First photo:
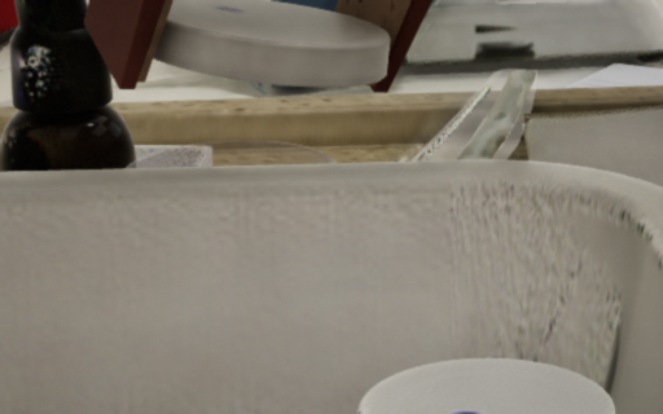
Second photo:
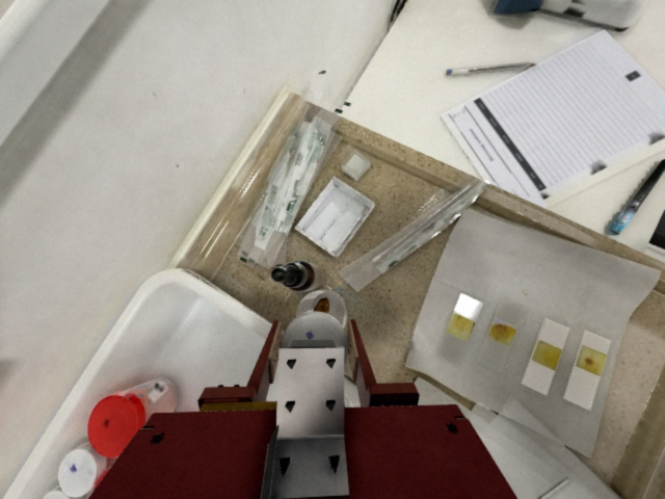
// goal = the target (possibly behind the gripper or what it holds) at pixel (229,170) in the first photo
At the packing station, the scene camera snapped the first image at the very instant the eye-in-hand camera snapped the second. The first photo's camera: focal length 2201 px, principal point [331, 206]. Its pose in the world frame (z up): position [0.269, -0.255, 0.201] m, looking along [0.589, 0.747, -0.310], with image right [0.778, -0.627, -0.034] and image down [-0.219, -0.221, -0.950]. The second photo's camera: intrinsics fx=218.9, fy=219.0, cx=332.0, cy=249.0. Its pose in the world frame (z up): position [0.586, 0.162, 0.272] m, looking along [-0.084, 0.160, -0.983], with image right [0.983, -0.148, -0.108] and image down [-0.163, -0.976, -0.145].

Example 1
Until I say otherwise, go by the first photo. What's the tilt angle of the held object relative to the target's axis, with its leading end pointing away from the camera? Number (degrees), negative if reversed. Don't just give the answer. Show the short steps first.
Leading end at [261, 59]
10 mm back along its center line: [267, 13]
If it were straight, that would be at [259, 13]
The difference has a component of 0.6 px further from the camera
At about 1.05 px/mm, that's 0.6 / 1.05 = 0.6 mm
Its tail end leans asin(0.6 / 10) = 3° that way, so its leading end points nearer to the camera
Final answer: -3

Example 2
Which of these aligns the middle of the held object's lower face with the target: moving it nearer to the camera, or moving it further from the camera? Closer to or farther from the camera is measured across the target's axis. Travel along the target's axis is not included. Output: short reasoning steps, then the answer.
The first photo: leading end at [261, 59], target at [229, 170]
The second photo: leading end at [314, 345], target at [321, 316]
Let g be the gap along the axis, d the offset away from the first photo's camera, and s the offset to the right in the first photo
s ≈ 8.3 mm
In the first photo it looks 23.6 mm out along the axis: 0.96 g + 0.29 d = 23.6
In the second photo it looks 19.1 mm out along the axis: 0.22 g - 0.92 d - 0.32 s = 19.1
Solving: g = 29.6 mm, d = -16.6 mm
Final answer: further

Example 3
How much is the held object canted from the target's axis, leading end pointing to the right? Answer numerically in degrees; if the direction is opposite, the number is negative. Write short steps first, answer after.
Leading end at [261, 59]
10 mm back along its center line: [267, 13]
If it were straight, that would be at [259, 13]
The difference has a component of 7.6 px to the right
At about 4.67 px/mm, that's 7.6 / 4.67 = 1.6 mm
Its tail end leans asin(1.6 / 10) = 9° that way, so its leading end points to the left
Final answer: -9
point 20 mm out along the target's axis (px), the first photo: [225, 85]
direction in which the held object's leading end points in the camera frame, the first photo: [-0.13, 0.96, 0.24]
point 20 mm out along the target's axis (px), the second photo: [317, 319]
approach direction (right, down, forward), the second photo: [0.11, 0.15, 0.98]
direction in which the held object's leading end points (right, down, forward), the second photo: [-0.06, 0.12, 0.99]
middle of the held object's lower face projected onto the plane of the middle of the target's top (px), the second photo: [320, 336]
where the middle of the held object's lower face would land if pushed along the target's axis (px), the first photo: [267, 190]
